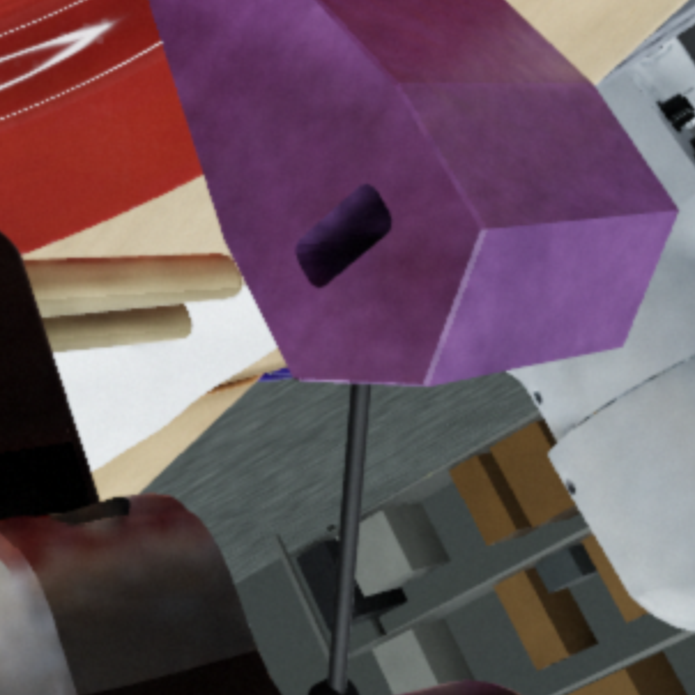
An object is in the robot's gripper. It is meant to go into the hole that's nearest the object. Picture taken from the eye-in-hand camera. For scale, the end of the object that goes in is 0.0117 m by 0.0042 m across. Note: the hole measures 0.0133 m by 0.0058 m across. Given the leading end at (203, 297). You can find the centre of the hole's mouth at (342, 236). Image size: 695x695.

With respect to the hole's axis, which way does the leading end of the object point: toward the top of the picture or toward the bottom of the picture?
down
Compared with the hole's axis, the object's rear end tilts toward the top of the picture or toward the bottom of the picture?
up
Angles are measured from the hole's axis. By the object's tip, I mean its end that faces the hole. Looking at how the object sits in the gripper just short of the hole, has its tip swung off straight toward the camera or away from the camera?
Its tip has swung 2° away from the camera.
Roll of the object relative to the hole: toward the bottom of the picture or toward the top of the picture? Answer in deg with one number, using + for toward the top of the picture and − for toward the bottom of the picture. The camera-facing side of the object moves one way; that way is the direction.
0
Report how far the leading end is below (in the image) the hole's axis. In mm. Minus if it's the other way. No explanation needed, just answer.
4.4
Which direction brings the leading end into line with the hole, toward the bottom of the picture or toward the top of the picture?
up
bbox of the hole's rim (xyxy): [296, 184, 391, 287]
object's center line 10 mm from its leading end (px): (127, 302)
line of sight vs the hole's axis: 40°
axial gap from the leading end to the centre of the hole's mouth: 18.7 mm
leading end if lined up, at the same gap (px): (214, 248)
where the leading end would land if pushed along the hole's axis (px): (331, 281)
